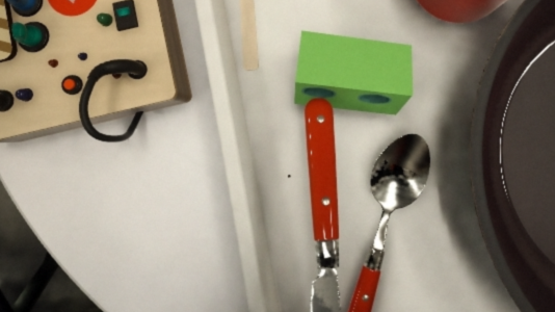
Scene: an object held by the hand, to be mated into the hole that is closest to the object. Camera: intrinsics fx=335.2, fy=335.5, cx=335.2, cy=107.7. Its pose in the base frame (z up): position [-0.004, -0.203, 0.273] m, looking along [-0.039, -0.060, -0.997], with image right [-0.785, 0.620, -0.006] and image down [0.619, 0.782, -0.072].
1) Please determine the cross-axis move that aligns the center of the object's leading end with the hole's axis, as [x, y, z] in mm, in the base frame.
[-1.2, -0.5, 3.7]
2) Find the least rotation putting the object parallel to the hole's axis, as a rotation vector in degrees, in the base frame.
[1, 2, -8]
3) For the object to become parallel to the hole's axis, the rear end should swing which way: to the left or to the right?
Left
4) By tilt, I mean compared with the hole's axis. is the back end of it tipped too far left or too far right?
right
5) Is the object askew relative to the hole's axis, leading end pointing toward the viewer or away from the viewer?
Away
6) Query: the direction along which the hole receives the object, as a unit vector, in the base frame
[-0.64, -0.70, -0.31]
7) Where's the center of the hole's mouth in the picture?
x=318, y=92
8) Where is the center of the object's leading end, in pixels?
x=317, y=98
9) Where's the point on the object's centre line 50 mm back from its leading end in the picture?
x=322, y=173
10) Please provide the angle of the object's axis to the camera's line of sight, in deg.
65 degrees
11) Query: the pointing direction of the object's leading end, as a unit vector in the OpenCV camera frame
[-0.07, -0.92, 0.39]
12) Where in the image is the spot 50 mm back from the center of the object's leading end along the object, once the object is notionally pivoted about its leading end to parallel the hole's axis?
x=310, y=173
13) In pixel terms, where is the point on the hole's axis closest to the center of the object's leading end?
x=318, y=96
